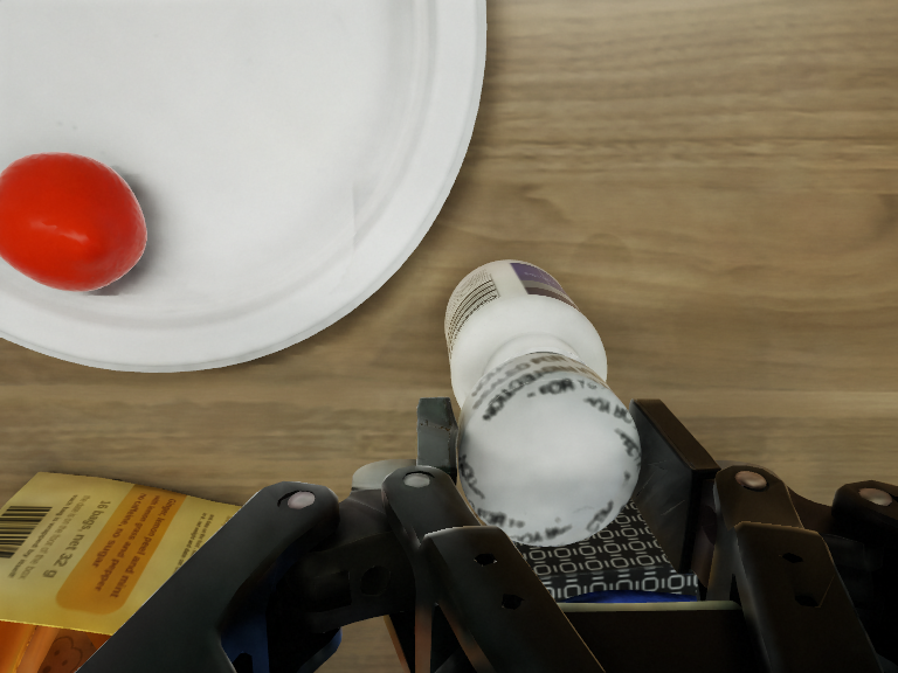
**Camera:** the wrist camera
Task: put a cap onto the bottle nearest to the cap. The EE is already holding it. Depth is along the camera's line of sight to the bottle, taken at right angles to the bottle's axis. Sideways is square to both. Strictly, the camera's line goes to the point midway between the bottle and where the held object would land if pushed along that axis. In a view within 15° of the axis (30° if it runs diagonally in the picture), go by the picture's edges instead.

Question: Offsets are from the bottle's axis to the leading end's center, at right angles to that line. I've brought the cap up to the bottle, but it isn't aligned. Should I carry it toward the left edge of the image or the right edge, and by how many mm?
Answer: The right edge, 3 mm
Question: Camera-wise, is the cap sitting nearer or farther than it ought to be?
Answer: nearer
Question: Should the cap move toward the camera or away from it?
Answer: away
